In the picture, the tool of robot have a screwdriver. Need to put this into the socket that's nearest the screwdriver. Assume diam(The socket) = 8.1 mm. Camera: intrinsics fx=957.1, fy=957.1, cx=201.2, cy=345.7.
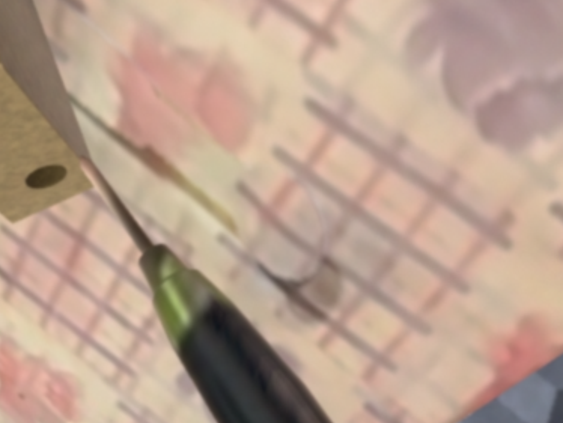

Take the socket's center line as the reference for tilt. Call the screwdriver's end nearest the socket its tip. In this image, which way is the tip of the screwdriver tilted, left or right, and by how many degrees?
Left, 12 degrees
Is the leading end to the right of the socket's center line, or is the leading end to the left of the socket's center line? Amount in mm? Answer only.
7.3 mm right
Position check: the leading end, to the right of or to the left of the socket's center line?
right
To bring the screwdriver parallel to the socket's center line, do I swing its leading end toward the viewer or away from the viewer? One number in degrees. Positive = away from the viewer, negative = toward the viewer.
-14
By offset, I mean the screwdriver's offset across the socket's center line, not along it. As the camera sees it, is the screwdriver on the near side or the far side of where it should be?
the near side
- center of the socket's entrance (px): (46, 177)
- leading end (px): (81, 157)
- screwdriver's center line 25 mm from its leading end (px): (148, 249)
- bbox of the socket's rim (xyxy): [25, 164, 66, 188]
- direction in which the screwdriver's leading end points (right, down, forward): [-0.51, -0.72, 0.47]
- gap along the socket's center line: 2.0 mm
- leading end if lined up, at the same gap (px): (49, 185)
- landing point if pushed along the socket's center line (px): (77, 147)
